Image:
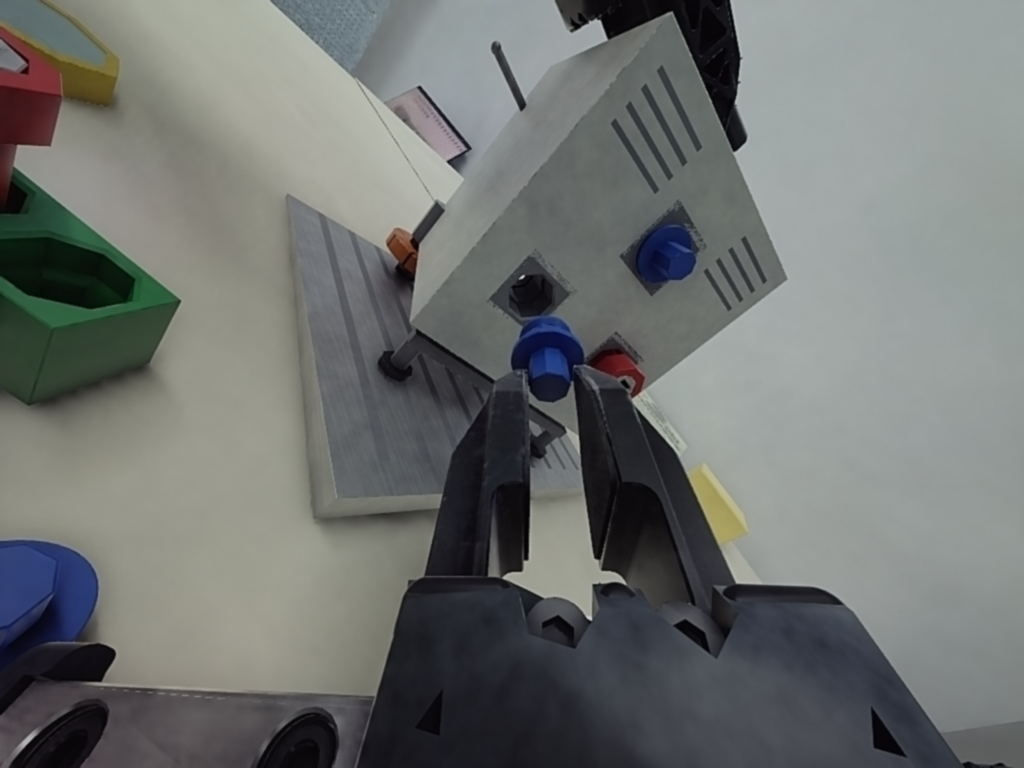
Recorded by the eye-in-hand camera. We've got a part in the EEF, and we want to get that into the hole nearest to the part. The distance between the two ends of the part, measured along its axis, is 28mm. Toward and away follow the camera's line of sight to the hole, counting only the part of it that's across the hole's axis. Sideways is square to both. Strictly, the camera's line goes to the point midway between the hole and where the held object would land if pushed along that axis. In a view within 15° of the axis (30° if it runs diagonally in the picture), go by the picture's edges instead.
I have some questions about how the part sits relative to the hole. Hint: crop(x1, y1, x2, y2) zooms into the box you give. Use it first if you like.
crop(440, 250, 610, 420)
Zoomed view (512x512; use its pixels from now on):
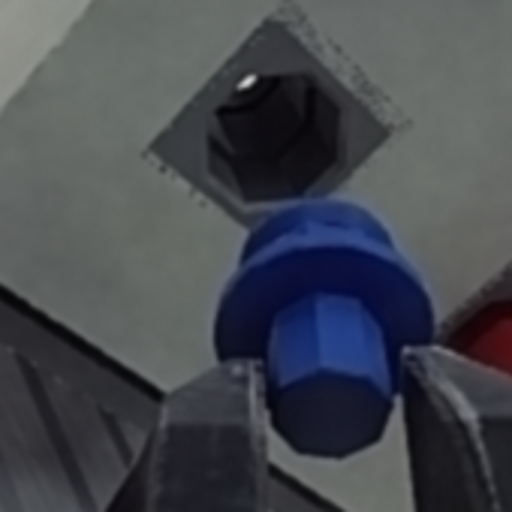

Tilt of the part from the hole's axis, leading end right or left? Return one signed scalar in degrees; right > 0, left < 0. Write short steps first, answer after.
Leading end at x=316, y=259
20 mm back along its center line: x=326, y=365
If it were straight, that would be at x=365, y=358
The difference has a component of 38.0 px left
At about 10.04 px/mm, that's 38.0 / 10.04 = 3.8 mm
Its back end leans asin(3.8 / 20) = 11° that way, so its leading end points right
So: 11

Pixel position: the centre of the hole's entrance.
x=276, y=142

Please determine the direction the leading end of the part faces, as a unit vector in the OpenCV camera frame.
[0.02, -0.64, 0.77]

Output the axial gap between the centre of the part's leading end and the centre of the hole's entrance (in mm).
32.0 mm

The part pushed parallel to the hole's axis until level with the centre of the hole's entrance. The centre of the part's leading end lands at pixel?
x=259, y=145
